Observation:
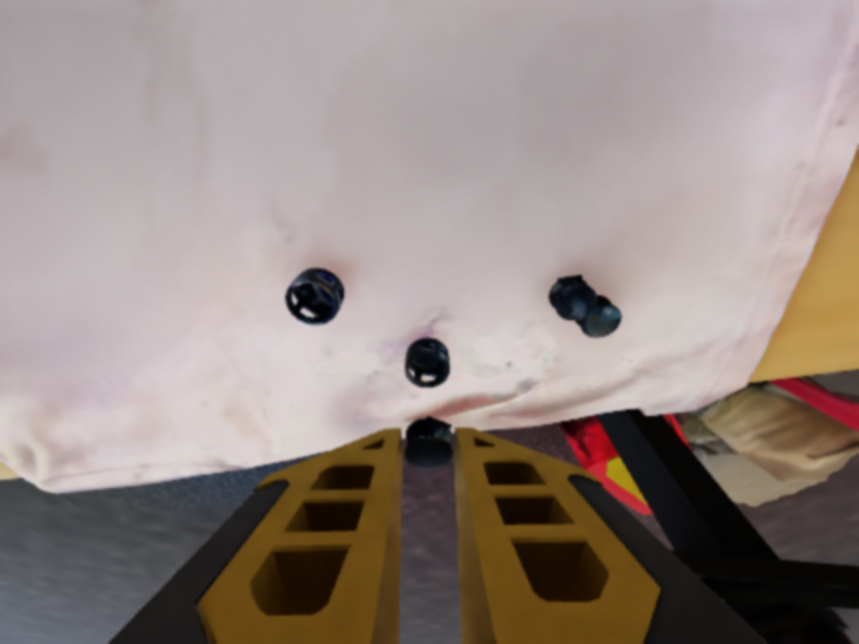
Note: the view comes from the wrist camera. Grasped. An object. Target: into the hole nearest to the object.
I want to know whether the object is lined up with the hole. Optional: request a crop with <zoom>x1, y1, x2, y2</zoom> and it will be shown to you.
<zoom>350, 320, 520, 490</zoom>
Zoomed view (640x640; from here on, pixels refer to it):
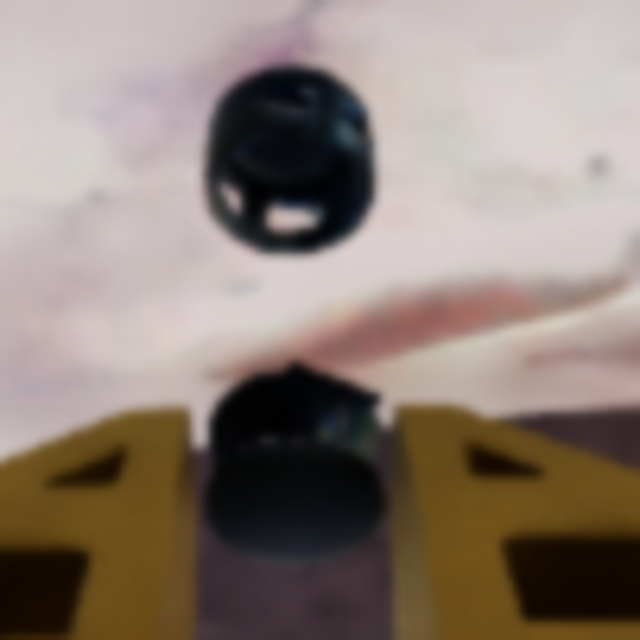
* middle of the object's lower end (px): (293, 425)
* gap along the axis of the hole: 25.1 mm
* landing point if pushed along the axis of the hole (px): (291, 209)
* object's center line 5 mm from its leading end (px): (294, 482)
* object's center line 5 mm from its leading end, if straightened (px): (294, 481)
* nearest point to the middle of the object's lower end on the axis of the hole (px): (291, 410)
